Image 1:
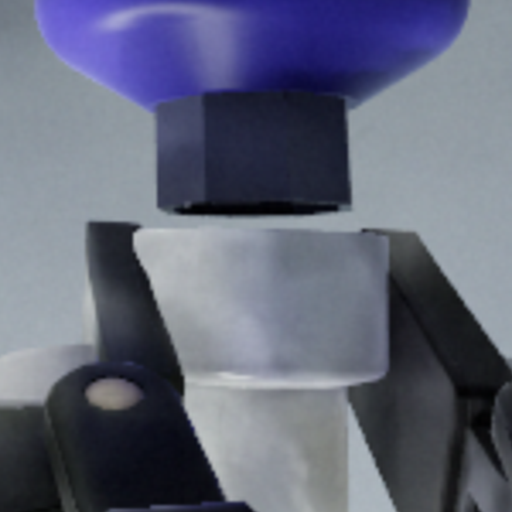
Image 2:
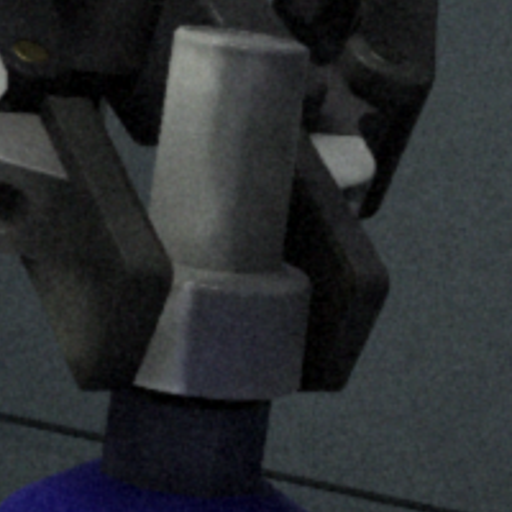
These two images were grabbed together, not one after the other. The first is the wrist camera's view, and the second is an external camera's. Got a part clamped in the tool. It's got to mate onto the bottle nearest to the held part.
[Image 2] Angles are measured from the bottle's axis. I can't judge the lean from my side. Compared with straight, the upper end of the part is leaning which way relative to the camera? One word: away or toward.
toward

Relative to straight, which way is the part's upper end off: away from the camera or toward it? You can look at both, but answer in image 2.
Its upper end is off toward the camera.
